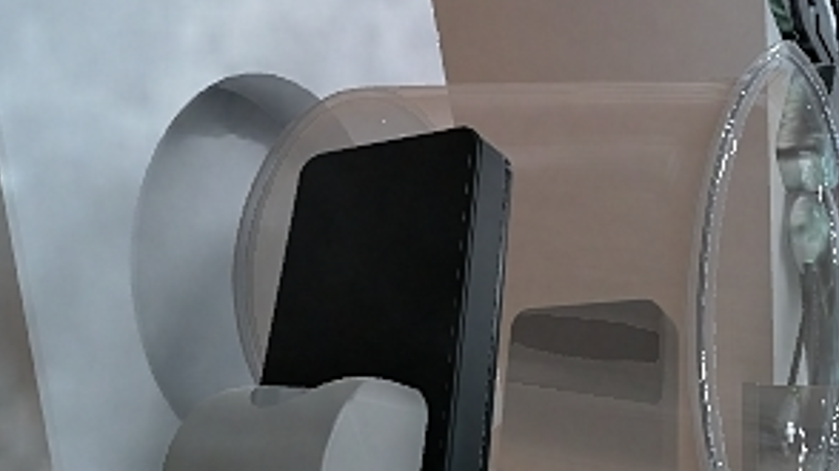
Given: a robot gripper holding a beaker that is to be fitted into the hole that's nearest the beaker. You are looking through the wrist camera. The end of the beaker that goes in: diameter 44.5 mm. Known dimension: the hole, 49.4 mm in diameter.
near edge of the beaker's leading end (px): [222, 267]
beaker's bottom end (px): [341, 259]
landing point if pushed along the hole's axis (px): [292, 263]
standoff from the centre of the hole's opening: 8 mm
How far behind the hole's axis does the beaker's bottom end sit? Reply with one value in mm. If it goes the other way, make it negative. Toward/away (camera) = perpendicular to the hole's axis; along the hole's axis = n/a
3
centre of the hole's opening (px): [276, 260]
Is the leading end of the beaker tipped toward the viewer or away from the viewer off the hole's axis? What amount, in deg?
away, 3°
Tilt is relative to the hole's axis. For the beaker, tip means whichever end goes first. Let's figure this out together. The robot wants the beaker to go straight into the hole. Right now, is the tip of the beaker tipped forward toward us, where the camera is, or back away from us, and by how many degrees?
Back away from us, 3 degrees.
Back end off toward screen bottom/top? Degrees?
Toward screen bottom, 7°
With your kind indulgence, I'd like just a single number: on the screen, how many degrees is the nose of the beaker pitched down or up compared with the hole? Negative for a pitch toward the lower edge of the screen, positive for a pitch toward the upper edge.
+7°
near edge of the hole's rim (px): [130, 270]
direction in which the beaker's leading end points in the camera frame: [-0.83, 0.03, 0.56]
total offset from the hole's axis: 3 mm
